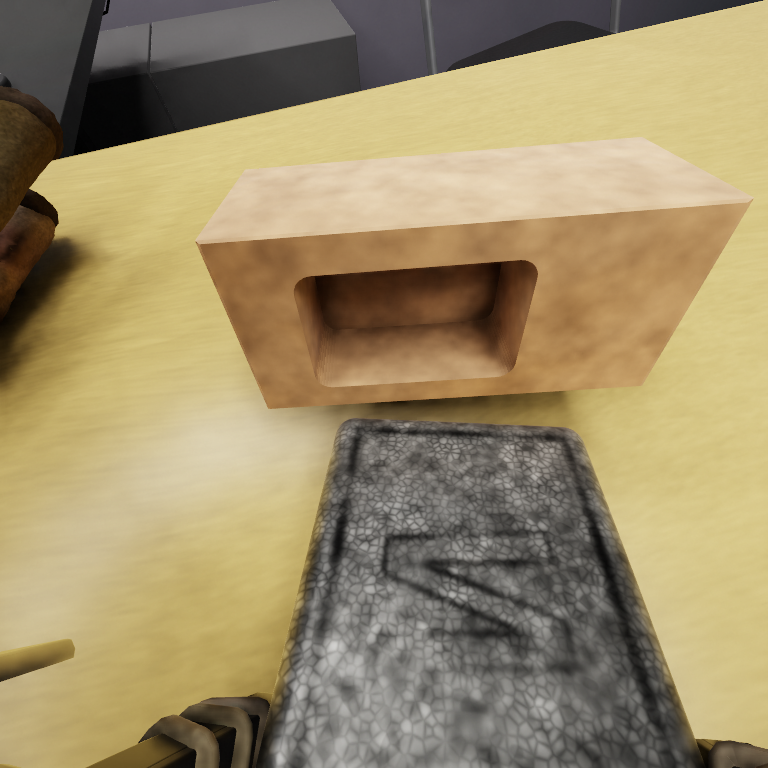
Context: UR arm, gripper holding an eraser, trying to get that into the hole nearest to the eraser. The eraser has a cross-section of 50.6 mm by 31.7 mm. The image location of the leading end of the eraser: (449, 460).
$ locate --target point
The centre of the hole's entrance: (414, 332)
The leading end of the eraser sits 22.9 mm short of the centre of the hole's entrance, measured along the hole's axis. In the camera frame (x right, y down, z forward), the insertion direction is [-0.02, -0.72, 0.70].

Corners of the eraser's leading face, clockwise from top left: (341, 411), (575, 422), (540, 500), (353, 489)
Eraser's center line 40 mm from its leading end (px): (459, 668)
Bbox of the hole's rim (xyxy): [287, 258, 542, 388]
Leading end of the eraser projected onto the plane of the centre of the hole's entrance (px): (437, 388)
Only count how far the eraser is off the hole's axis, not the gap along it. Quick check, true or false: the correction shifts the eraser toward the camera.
True
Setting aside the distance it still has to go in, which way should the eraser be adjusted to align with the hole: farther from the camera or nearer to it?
Nearer
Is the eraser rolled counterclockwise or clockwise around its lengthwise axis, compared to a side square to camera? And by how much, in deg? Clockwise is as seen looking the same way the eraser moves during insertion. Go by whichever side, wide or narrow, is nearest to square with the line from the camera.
Clockwise, 7°
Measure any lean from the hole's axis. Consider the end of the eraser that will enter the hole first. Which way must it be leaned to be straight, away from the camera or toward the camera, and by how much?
Toward the camera, 5°
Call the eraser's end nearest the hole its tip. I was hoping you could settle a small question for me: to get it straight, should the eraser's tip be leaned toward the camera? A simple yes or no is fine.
Yes
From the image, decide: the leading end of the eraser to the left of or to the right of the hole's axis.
Right
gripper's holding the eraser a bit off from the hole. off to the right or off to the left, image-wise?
to the right
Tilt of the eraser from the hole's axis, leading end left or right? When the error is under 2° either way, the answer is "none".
Right
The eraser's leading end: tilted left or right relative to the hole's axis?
Right
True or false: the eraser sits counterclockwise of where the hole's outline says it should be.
False.
